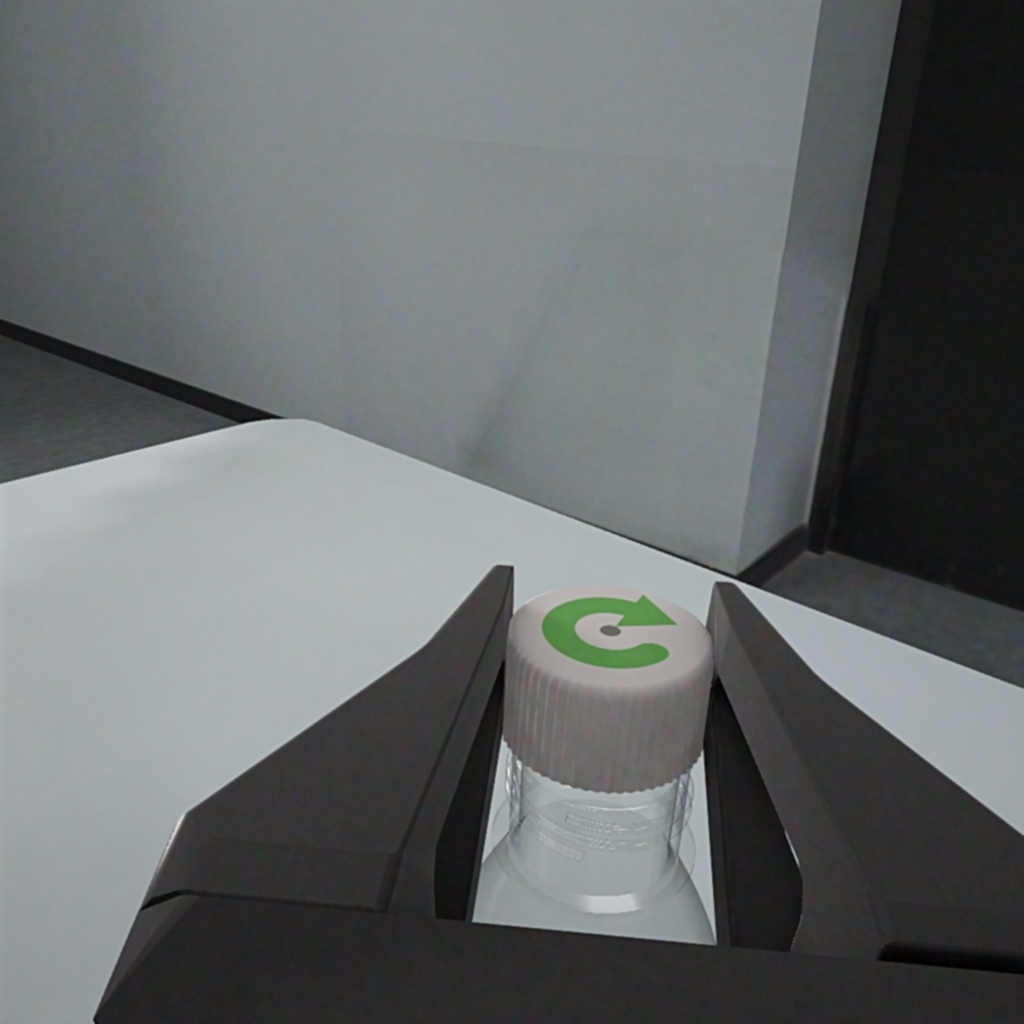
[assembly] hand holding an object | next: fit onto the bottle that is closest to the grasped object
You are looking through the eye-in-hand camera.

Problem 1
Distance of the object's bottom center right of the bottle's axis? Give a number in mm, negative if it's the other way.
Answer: 0
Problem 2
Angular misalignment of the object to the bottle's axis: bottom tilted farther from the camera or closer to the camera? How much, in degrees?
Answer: Farther, 0.4°
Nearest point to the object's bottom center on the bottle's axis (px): x=603, y=731
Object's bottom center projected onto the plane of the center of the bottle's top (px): x=599, y=745
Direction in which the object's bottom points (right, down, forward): [-0.05, 0.91, 0.41]
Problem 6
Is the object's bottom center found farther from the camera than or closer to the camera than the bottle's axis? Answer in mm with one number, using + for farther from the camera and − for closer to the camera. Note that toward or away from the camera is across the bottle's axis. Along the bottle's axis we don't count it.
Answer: 2
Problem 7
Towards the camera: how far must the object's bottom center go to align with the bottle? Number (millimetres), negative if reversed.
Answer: 2
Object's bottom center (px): x=601, y=725
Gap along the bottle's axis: 4 mm
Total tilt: 0.5°
